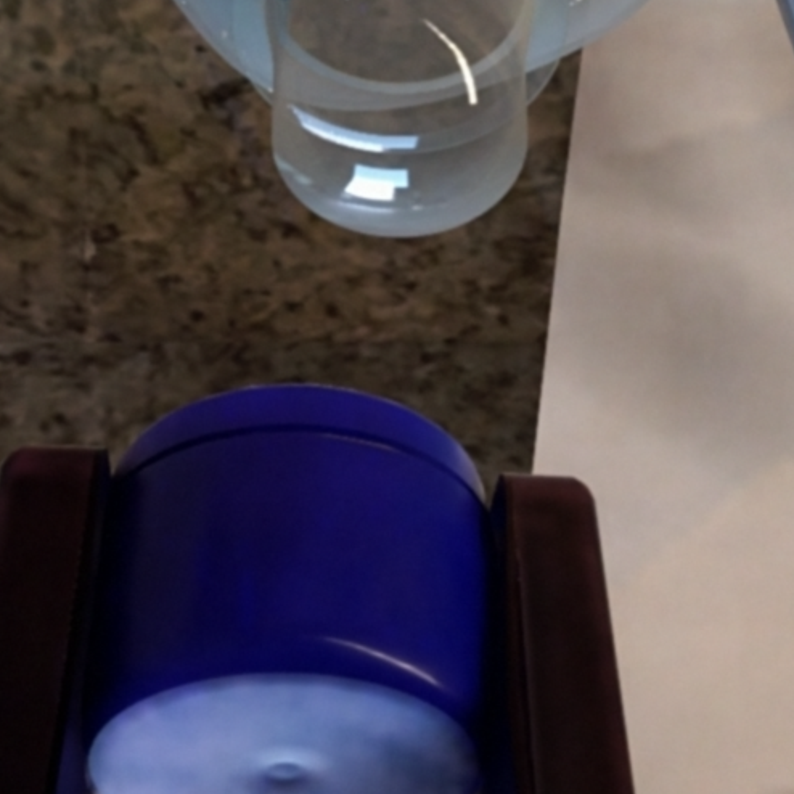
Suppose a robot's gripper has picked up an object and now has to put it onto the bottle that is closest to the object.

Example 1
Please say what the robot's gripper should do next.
Move the object 7.5 mm right and 9.7 mm to the near side. Then push it straight on.
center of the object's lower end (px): (298,498)
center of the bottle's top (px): (399,145)
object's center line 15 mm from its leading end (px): (289,677)
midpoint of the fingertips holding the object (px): (298,523)
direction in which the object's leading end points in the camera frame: [-0.03, -0.68, 0.73]
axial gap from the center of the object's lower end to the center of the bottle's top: 30.8 mm
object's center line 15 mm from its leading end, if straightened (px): (288,677)
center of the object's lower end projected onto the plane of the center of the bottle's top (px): (314,222)
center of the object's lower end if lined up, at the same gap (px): (400,420)
